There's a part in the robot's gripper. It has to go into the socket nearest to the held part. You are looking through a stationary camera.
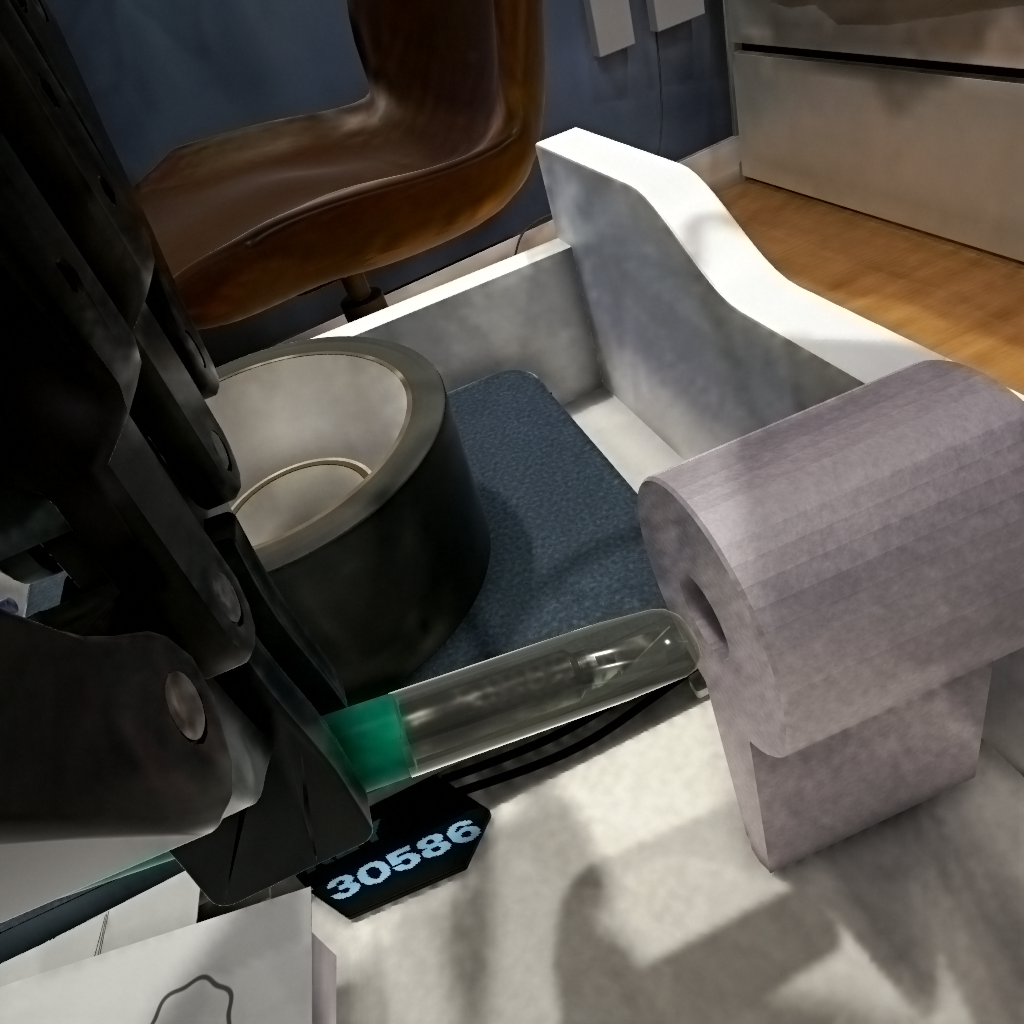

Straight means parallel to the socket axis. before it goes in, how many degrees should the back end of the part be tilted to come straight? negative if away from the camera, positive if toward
-6°
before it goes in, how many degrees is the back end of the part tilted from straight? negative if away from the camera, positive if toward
+6°
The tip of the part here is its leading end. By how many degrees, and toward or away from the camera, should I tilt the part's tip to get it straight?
6 degrees, toward the camera.
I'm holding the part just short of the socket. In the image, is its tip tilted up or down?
Down
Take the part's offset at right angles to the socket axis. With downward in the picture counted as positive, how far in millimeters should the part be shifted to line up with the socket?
-1.8 mm
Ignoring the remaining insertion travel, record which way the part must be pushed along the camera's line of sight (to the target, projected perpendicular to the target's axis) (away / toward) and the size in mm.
Away, 3.4 mm
